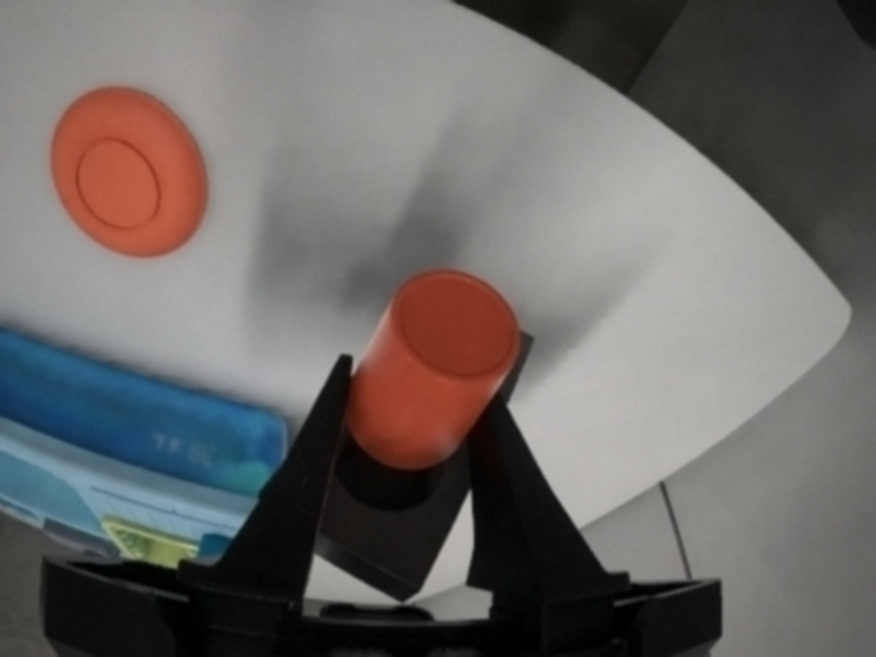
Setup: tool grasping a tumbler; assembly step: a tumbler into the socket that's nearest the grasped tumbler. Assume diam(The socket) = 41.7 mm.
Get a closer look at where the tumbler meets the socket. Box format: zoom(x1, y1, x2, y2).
zoom(210, 170, 600, 560)
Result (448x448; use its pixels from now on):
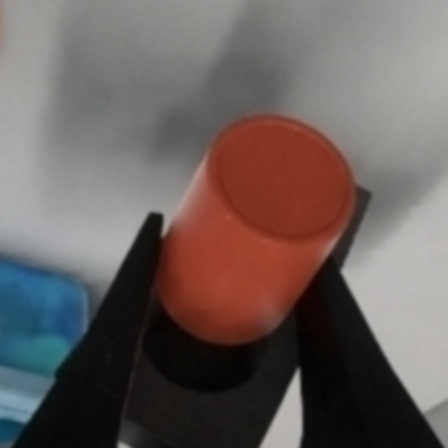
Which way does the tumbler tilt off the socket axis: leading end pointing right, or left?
left
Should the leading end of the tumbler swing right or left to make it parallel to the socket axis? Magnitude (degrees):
right, 4 degrees
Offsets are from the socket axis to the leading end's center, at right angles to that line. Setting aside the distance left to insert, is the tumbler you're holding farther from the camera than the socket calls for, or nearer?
Farther
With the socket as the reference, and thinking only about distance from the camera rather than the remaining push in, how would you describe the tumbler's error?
Further from the camera than the target
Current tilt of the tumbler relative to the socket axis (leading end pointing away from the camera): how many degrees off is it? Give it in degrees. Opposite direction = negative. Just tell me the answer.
11
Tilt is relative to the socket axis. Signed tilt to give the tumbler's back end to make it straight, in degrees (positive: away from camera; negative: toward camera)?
+11°
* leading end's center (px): (226, 275)
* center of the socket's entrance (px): (205, 331)
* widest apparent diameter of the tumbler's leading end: 143 px
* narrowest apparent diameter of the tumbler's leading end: 129 px
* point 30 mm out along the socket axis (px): (224, 282)
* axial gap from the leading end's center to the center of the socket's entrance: 27.1 mm
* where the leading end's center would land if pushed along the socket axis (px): (208, 319)
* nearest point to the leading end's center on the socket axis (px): (222, 288)
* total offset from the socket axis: 4.8 mm
